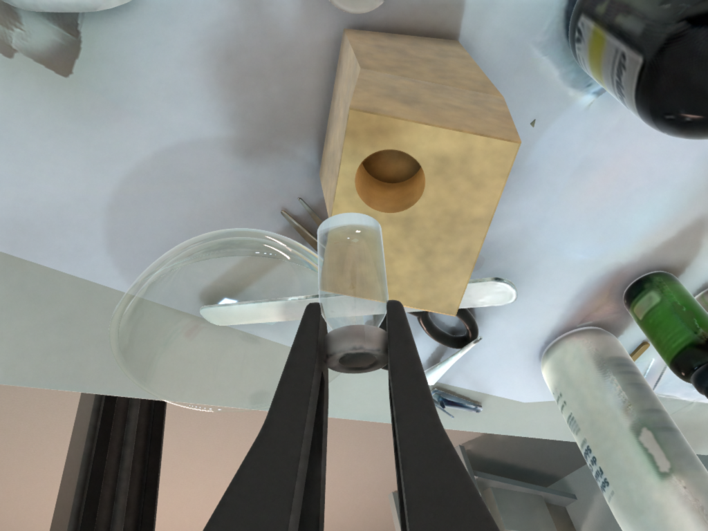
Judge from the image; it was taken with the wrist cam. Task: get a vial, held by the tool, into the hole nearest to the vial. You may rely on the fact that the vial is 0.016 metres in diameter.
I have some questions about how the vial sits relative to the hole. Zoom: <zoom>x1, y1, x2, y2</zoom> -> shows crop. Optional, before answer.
<zoom>160, 10, 550, 400</zoom>
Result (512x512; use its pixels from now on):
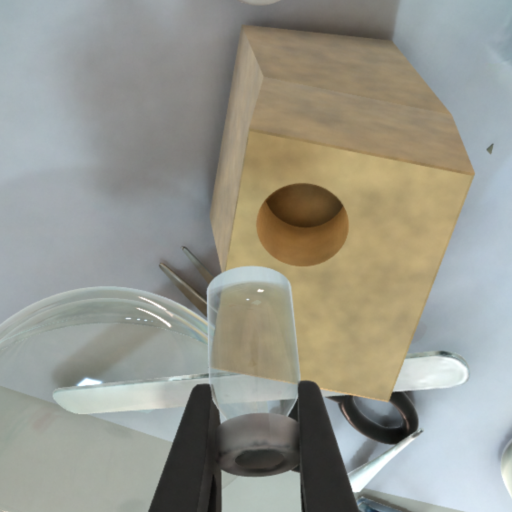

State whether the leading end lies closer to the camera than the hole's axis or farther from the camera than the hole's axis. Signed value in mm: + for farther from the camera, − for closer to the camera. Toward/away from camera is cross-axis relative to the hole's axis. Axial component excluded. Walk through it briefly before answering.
Leading end at [249, 292], hole at [302, 226]
Gap along the axis ≈ 36.8 mm
Pushed straight in, it lands at [265, 207]
Its miss has a component of 13.9 px closer to the camera
Scale that way ≈ 3.91 px/mm
Offset = 13.9 / 3.91 = 3.6 mm
Final answer: -3.6

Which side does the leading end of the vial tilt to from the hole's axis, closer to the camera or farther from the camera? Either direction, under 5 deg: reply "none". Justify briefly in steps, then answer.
If it were straight, the vial would be seen about 33° from end-on
It's seen about 54° from end-on
Its back end leans 54 - 33 = 21° farther from the camera, so its leading end points closer to the camera
Final answer: closer

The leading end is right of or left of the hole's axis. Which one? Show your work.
Leading end at [249, 292], hole at [302, 226]
Gap along the axis ≈ 36.8 mm
Pushed straight in, it lands at [265, 207]
Its miss has a component of 39.4 px left
Scale that way ≈ 4.31 px/mm
Offset = 39.4 / 4.31 = 9.1 mm
Final answer: left

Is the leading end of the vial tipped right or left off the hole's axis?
left

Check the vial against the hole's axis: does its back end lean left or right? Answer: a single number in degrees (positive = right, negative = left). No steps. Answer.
10

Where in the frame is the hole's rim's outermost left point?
[256, 220]

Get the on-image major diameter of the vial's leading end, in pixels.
85

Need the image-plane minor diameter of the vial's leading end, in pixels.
50

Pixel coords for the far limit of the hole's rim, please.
[296, 266]

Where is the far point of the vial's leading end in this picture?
[244, 316]

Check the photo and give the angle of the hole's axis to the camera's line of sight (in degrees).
27

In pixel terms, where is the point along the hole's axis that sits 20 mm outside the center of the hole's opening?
[298, 269]

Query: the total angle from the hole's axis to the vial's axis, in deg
23
